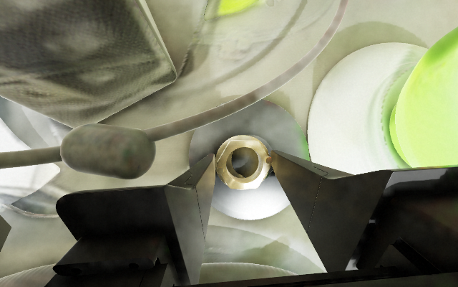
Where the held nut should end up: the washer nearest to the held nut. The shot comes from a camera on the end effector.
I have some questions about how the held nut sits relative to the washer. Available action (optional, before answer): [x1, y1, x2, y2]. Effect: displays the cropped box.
[180, 70, 320, 210]
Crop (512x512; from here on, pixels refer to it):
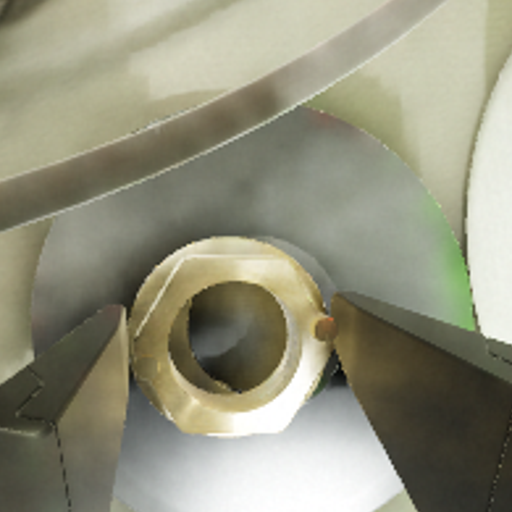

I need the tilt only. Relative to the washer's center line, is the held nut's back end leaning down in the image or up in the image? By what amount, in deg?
10 degrees down

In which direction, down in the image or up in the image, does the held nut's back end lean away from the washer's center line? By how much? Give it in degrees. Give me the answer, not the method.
10 degrees down

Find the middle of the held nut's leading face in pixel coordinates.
[227, 335]

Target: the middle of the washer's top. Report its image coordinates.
[255, 326]

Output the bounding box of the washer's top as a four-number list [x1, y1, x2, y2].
[162, 234, 346, 420]

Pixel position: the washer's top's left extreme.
[161, 326]

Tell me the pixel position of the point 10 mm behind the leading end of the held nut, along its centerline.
[234, 346]

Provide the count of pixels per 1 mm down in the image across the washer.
4.1

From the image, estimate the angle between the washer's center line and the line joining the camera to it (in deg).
12

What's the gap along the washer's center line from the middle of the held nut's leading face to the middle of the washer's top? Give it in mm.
Hard to tell when looking along the axis: about 0 to 12 mm. A side view would help.

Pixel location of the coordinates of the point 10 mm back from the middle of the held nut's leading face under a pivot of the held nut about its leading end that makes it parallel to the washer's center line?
[234, 338]

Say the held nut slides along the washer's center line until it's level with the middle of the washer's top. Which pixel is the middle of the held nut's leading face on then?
[224, 334]
